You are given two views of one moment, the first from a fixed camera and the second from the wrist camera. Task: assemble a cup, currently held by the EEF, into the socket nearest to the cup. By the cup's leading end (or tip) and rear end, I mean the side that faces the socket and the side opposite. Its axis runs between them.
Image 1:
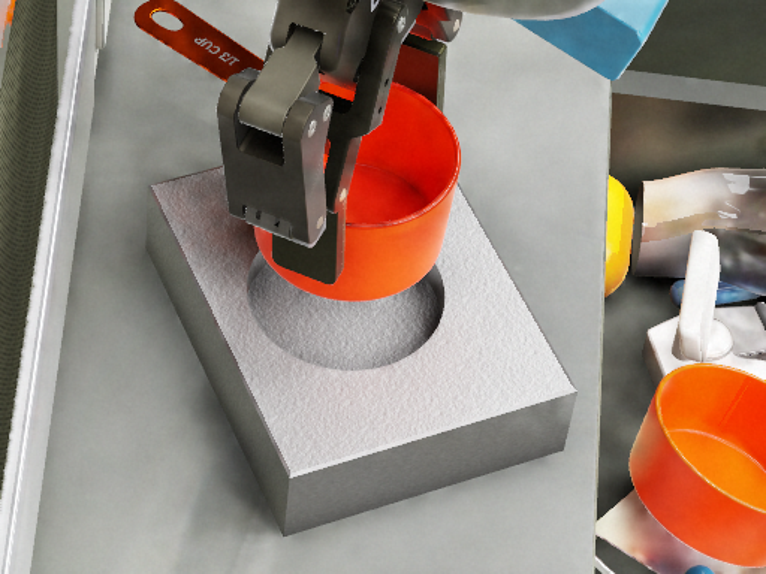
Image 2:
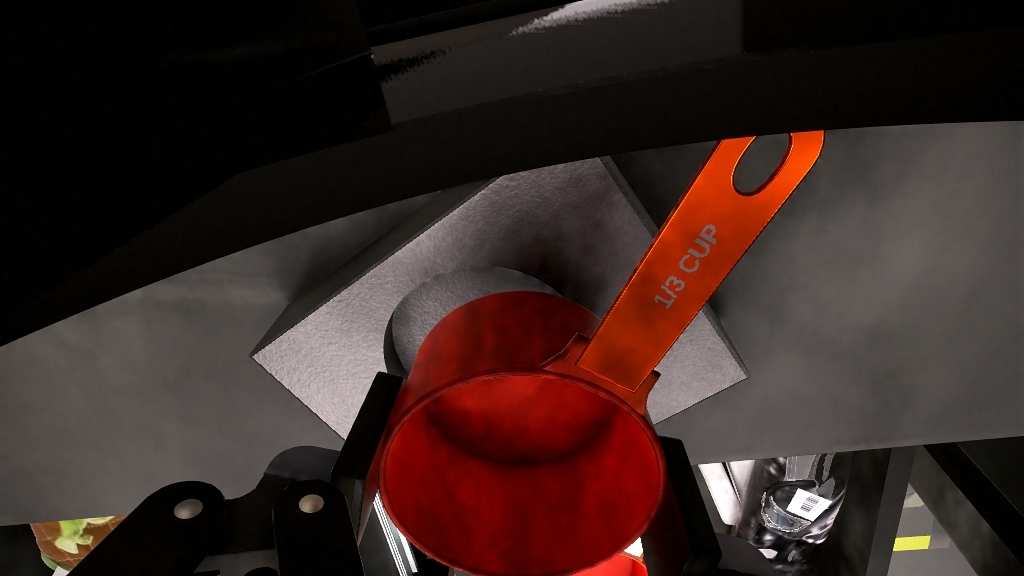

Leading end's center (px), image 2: (521,381)
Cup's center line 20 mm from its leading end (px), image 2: (521,429)
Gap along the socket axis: 15.6 mm
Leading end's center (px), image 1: (348,232)
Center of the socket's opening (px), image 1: (346,291)
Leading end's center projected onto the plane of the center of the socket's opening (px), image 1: (344,263)
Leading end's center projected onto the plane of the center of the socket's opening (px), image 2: (521,350)
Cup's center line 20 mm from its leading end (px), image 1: (353,190)
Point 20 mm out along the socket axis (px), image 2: (480,399)
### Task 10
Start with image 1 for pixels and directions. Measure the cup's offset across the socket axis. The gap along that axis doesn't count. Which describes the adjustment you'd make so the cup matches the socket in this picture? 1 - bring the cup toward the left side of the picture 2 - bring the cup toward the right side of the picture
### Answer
2
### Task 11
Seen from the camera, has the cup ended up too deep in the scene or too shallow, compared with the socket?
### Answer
Too deep
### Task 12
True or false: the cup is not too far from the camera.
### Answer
False
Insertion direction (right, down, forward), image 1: [-0.09, 0.63, 0.78]
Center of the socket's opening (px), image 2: (486,358)
